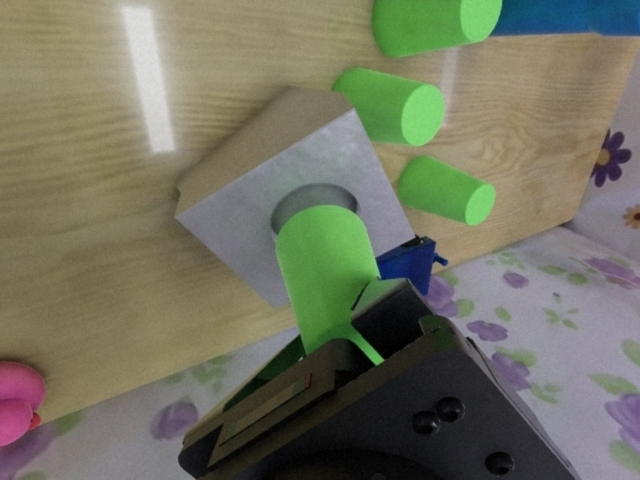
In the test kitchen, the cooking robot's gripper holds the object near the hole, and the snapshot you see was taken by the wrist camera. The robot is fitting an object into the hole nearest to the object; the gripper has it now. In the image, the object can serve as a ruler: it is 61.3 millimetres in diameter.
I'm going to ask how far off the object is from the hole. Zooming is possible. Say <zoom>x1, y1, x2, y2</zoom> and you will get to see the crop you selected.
<zoom>190, 130, 480, 420</zoom>
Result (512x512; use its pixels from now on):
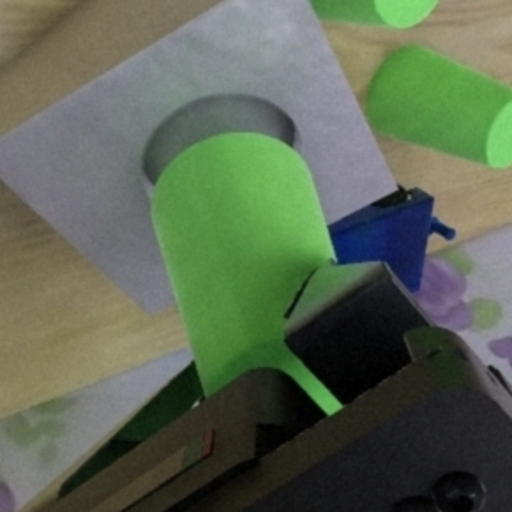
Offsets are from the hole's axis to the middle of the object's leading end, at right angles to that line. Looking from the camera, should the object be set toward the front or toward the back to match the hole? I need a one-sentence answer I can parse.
It should be set toward the front.
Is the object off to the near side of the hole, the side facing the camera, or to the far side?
far
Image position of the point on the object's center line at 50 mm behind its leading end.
(261, 298)
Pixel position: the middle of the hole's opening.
(223, 165)
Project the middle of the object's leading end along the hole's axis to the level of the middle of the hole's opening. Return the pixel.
(224, 171)
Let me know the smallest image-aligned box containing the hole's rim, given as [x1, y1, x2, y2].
[140, 93, 302, 227]
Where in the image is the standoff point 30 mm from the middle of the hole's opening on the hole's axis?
(237, 214)
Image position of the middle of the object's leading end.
(233, 204)
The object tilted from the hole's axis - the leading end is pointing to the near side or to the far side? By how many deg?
far side, 4°
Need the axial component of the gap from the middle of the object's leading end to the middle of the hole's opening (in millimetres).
21.2 mm
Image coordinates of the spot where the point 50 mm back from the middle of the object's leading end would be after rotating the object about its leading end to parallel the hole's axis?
(262, 307)
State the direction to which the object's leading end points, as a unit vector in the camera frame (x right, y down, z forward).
[-0.17, -0.56, 0.81]
